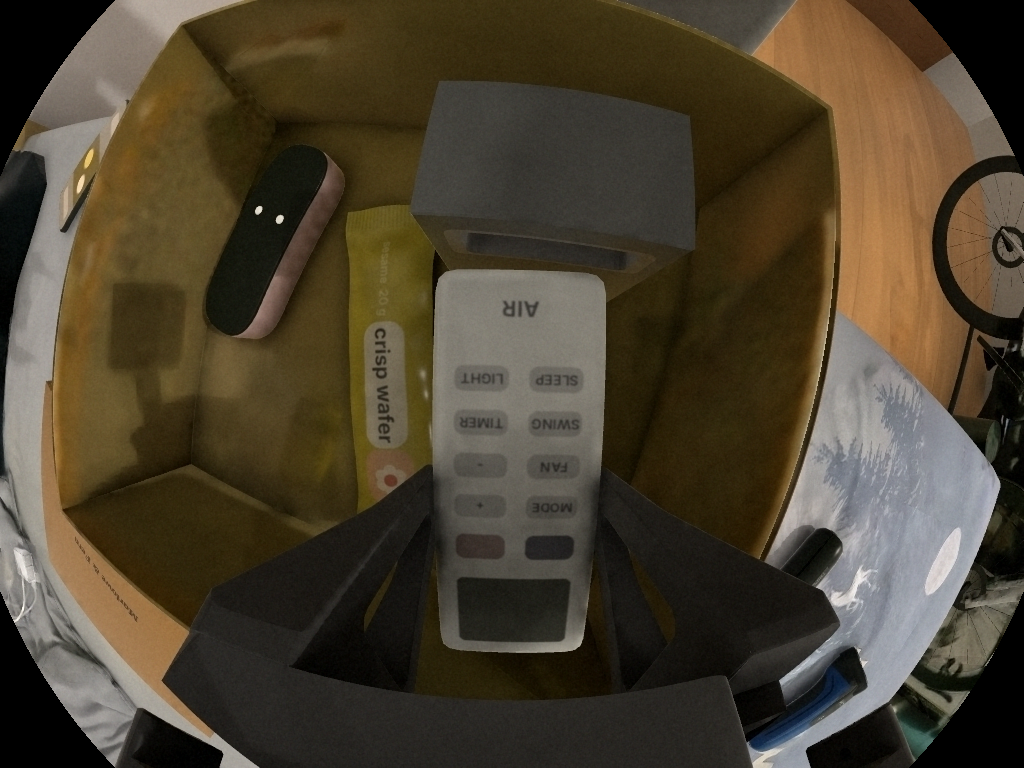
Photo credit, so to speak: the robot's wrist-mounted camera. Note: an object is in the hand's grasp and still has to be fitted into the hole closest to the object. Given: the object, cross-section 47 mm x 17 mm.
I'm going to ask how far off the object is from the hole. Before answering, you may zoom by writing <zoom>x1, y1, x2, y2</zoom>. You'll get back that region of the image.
<zoom>250, 158, 860, 768</zoom>
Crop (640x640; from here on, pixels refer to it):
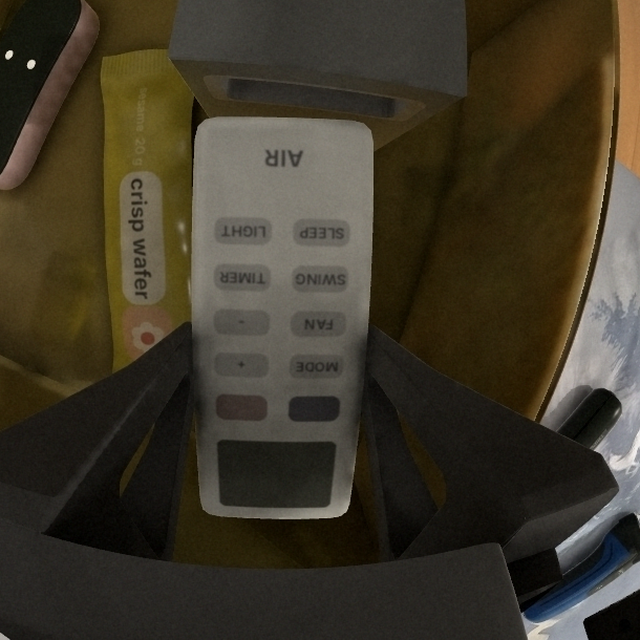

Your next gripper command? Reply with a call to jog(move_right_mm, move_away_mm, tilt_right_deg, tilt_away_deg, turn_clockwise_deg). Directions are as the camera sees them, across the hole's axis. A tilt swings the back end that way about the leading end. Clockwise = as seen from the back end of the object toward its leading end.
jog(7.3, -1.4, -5, 1, 0)

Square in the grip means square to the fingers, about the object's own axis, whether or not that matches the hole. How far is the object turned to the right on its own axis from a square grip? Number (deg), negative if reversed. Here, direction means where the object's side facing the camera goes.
-1

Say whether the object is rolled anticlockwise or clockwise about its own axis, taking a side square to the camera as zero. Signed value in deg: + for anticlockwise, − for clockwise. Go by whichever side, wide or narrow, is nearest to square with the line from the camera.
-1

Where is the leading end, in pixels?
[284, 122]

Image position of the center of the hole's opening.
[313, 98]

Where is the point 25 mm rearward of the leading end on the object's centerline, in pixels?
[282, 213]

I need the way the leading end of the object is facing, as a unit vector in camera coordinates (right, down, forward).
[0.02, -1.00, -0.04]

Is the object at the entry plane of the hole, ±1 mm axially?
no

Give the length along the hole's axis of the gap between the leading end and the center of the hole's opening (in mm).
7.6 mm

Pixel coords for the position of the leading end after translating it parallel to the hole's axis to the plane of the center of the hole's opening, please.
[287, 96]
